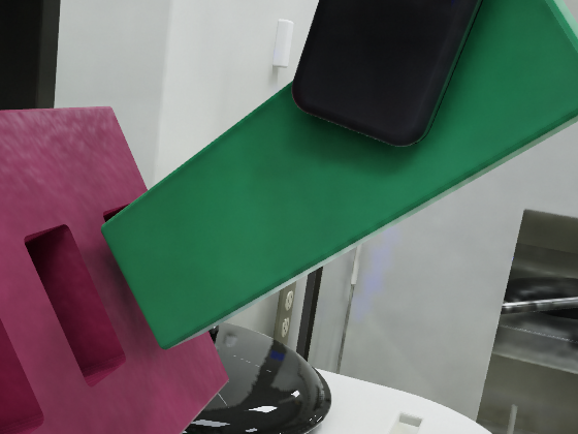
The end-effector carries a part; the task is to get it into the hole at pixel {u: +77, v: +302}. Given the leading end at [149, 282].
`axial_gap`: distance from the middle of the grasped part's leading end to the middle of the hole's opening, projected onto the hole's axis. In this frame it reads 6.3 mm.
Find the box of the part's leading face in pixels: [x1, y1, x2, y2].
[95, 218, 200, 353]

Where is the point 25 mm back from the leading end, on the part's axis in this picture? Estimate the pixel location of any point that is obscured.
[236, 225]

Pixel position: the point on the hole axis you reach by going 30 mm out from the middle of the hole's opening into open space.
[214, 246]

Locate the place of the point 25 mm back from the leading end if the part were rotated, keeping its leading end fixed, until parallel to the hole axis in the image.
[255, 240]

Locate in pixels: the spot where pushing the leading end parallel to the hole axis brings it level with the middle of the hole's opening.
[124, 292]

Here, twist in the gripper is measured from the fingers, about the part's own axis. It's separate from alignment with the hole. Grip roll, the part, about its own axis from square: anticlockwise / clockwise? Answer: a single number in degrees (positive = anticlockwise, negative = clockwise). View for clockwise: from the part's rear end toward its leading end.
-6

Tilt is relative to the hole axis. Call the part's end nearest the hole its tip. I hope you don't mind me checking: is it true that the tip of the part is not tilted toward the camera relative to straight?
Yes

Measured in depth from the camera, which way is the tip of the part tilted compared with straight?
Away from the camera

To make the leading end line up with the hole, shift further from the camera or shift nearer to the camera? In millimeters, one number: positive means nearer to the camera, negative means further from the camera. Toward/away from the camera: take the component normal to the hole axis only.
18.1

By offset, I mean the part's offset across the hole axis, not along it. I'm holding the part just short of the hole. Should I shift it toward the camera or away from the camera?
I should shift it toward the camera.

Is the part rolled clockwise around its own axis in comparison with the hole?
Yes

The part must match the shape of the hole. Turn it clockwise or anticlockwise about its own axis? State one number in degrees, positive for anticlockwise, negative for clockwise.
7

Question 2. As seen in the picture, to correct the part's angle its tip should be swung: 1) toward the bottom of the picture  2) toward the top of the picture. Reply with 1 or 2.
2

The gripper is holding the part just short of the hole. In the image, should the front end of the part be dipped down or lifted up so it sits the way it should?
up

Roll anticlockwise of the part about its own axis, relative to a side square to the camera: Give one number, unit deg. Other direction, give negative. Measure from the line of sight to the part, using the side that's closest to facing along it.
-10
